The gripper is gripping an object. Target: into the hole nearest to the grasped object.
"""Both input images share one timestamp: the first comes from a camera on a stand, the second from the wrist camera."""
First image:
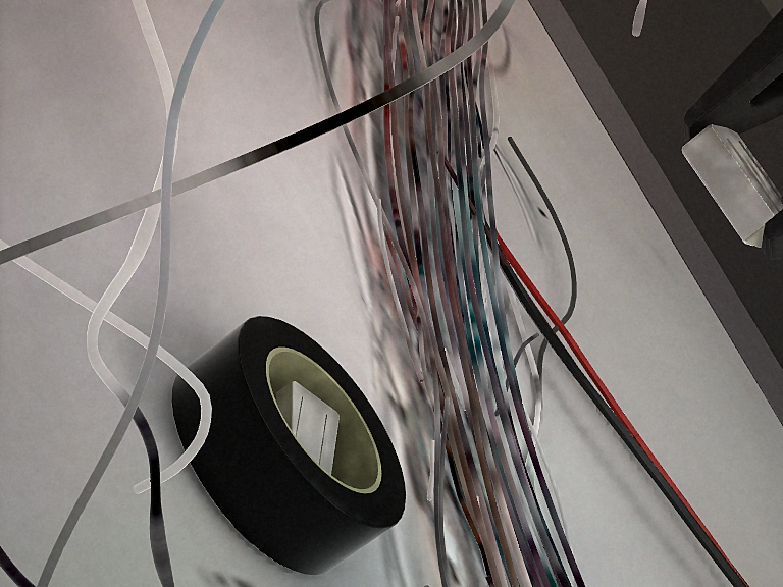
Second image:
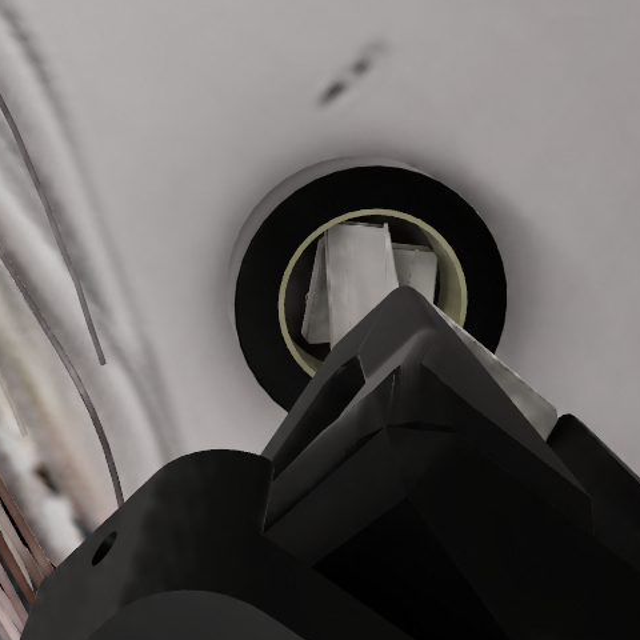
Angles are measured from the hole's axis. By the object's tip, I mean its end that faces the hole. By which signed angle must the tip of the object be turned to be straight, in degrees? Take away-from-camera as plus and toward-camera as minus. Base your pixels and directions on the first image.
+2°
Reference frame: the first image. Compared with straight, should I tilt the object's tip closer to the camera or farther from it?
Farther from the camera.
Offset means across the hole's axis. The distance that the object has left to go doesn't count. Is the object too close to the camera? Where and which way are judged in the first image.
Yes.
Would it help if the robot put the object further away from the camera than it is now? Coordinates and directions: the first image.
Yes
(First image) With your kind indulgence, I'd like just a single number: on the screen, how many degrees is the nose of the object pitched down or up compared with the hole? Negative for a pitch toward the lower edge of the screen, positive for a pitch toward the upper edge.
-3°
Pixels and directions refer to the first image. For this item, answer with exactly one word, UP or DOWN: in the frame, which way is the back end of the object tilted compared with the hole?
UP
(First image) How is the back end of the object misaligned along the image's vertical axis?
Tilted up
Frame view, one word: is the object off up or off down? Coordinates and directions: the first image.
down
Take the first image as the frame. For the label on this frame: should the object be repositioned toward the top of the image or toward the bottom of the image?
Top
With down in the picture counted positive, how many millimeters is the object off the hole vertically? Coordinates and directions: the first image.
11.7 mm
